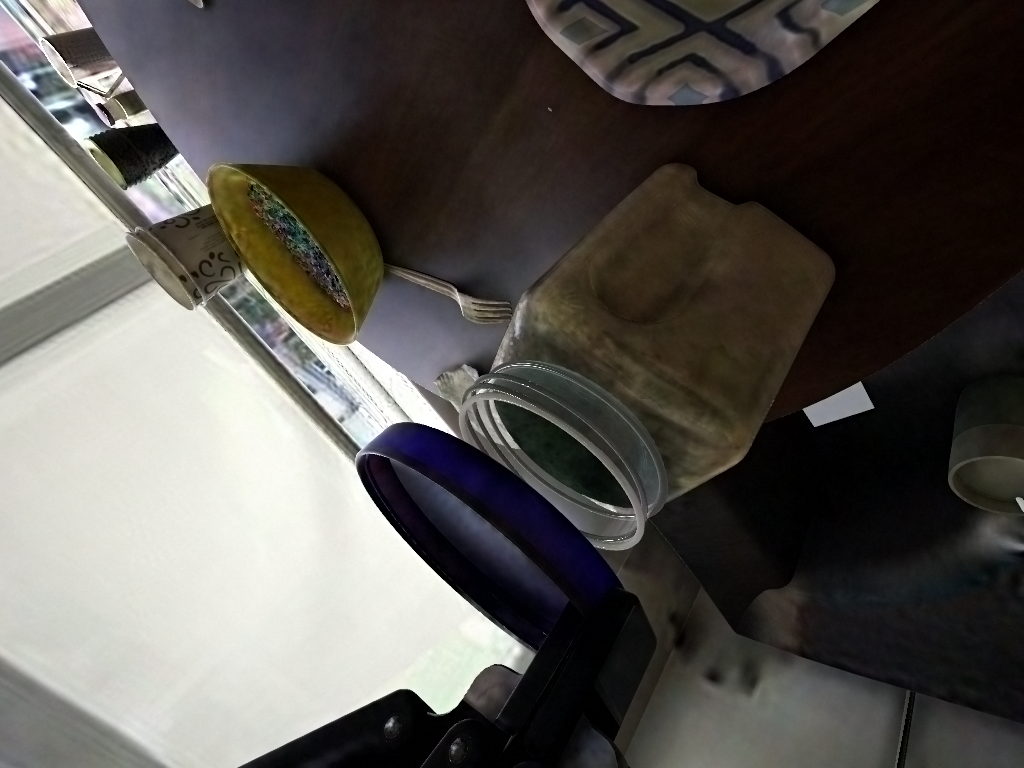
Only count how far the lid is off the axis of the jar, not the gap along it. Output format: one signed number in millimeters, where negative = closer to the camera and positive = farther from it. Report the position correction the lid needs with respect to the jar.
19
